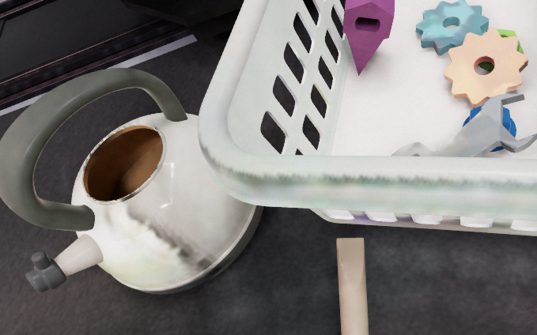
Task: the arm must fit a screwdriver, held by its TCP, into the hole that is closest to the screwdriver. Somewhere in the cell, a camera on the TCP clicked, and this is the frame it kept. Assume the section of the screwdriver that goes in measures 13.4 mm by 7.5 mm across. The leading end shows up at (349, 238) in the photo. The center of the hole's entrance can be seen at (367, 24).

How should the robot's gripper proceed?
Swing the screwdriver's tail end 7 degrees left and 5 degrees towards the camera, pivoting on its leading end. Shift the screwdriver 2.0 mm away from the camera. Then push it straight in.
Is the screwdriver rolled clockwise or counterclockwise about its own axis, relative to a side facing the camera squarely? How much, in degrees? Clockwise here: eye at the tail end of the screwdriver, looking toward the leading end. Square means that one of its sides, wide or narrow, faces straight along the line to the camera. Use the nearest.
clockwise, 8 degrees
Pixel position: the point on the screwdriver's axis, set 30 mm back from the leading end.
(353, 303)
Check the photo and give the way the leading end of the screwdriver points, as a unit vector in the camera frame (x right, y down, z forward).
[-0.05, -0.91, 0.41]
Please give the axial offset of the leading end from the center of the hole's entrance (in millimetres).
149.7 mm
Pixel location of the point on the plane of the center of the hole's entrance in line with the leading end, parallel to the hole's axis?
(367, 22)
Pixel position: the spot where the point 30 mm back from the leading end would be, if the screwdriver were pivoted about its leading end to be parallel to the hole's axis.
(344, 302)
